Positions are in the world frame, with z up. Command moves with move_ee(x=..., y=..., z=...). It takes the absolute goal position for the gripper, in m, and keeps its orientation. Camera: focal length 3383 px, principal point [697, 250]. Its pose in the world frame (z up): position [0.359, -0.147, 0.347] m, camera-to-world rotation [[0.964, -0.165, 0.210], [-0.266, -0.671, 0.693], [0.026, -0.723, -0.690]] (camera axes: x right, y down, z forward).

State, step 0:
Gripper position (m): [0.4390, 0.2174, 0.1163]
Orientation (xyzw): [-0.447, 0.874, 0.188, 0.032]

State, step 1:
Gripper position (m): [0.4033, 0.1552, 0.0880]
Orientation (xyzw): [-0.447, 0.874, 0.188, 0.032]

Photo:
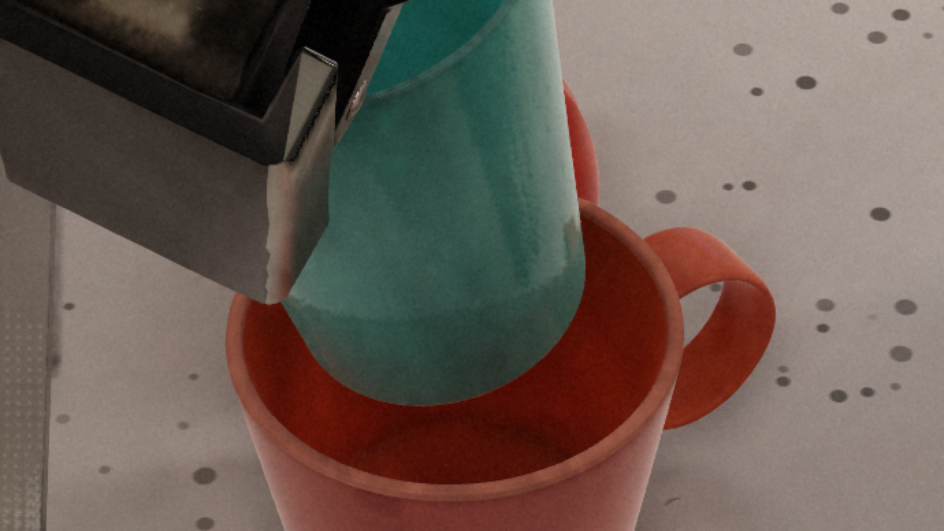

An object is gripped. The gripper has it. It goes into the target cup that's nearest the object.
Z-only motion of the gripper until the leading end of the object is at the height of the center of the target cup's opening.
move_ee(x=0.4033, y=0.1552, z=0.0840)
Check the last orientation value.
[-0.447, 0.874, 0.188, 0.032]
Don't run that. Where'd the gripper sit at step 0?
[0.4390, 0.2174, 0.1163]
